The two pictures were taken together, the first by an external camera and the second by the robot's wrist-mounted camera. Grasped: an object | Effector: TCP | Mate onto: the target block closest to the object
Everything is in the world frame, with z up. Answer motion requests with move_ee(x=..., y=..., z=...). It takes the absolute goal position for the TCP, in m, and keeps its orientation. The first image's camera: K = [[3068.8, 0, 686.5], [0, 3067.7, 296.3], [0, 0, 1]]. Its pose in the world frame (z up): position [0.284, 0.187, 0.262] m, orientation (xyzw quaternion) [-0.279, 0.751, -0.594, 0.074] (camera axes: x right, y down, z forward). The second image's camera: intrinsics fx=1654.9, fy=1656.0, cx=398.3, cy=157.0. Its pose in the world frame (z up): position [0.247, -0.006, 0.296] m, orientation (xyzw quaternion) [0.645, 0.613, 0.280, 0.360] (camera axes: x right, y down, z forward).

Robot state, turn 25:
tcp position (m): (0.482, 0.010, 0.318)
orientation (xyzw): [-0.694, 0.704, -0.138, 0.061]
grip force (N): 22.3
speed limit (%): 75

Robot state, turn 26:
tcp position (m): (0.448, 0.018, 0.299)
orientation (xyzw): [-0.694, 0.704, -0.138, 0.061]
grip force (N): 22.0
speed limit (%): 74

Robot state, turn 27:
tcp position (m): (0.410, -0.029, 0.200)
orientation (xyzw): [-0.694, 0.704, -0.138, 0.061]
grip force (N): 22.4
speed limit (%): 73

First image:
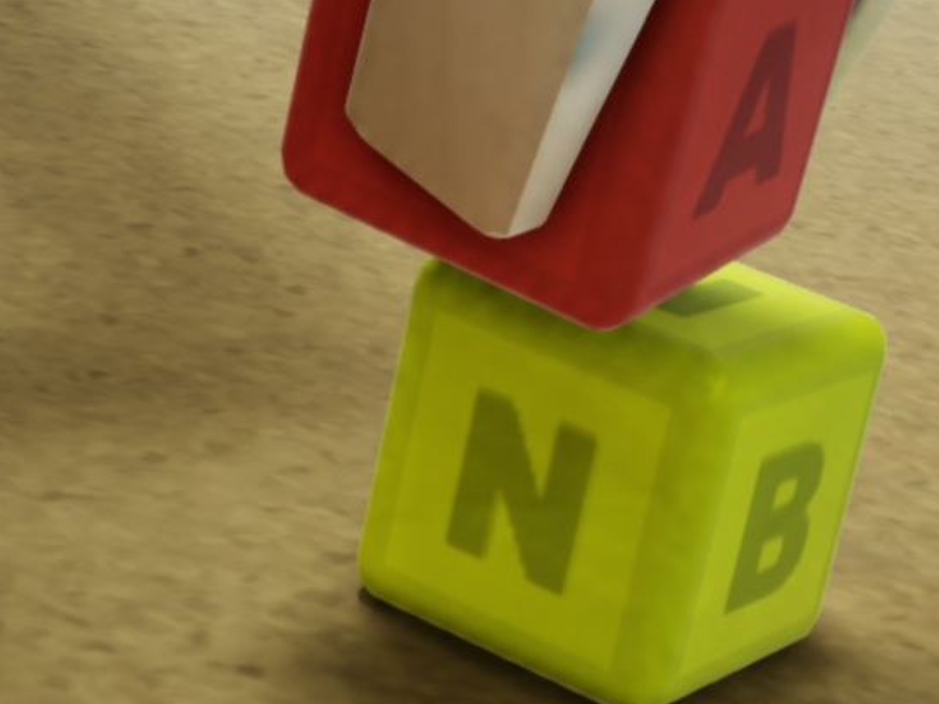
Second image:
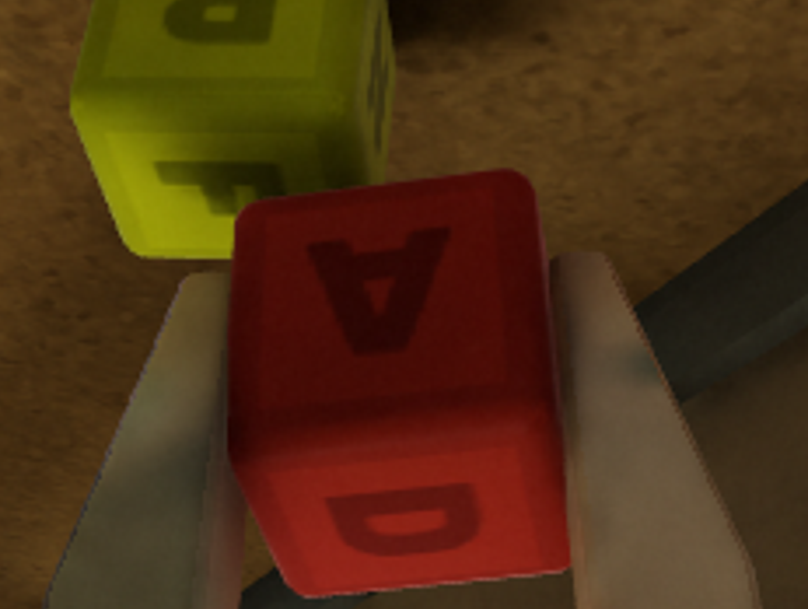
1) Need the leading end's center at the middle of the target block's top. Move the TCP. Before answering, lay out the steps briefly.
Now at (0.410, -0.029, 0.200)
Move by (-0.001, -0.022, -0.009)
x: 0.410 - 0.001 = 0.409
y: -0.029 - 0.022 = -0.051
z: 0.200 - 0.009 = 0.191
Final answer: move_ee(x=0.409, y=-0.051, z=0.191)

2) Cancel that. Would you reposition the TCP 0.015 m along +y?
move_ee(x=0.410, y=-0.014, z=0.200)

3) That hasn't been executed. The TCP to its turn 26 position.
move_ee(x=0.448, y=0.018, z=0.299)

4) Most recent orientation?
[-0.694, 0.704, -0.138, 0.061]
